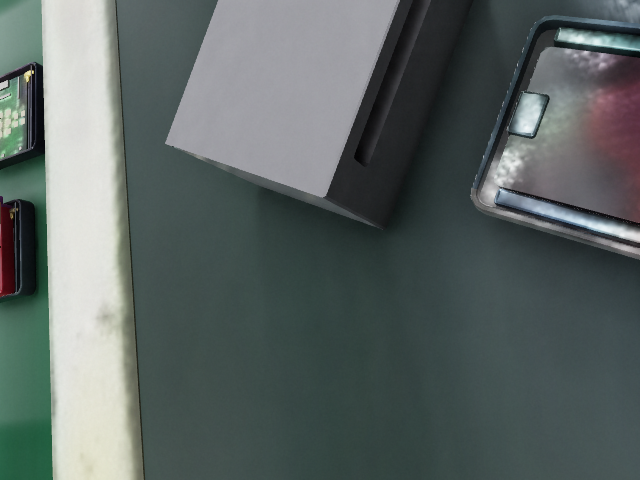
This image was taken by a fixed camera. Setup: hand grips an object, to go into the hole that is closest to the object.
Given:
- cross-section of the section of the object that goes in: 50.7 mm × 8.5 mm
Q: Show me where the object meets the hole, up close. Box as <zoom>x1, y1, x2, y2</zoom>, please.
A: <zoom>280, 0, 640, 360</zoom>
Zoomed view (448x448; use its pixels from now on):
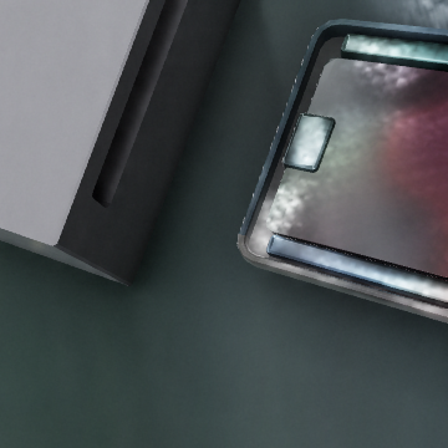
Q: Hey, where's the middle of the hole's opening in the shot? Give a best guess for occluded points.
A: [143, 88]
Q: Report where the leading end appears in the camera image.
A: [276, 143]
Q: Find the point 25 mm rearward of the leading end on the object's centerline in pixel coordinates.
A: [409, 170]
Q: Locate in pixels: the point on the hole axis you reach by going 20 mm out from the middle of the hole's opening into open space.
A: [233, 106]
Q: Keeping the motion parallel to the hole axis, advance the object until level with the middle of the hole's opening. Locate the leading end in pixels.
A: [148, 114]
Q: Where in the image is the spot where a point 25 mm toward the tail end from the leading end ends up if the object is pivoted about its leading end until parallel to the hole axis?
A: [408, 172]
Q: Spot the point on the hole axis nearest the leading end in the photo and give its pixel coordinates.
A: [278, 115]
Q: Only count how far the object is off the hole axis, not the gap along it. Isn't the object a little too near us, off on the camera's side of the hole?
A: No
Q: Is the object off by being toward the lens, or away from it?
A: Away from the lens, 6 mm.
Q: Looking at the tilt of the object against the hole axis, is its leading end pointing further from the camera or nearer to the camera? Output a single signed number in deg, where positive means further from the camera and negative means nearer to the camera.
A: 1
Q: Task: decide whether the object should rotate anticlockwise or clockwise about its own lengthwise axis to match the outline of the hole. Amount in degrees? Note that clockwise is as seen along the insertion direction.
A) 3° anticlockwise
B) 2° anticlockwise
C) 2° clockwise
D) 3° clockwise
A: C
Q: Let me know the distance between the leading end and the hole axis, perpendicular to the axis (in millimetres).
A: 8 mm
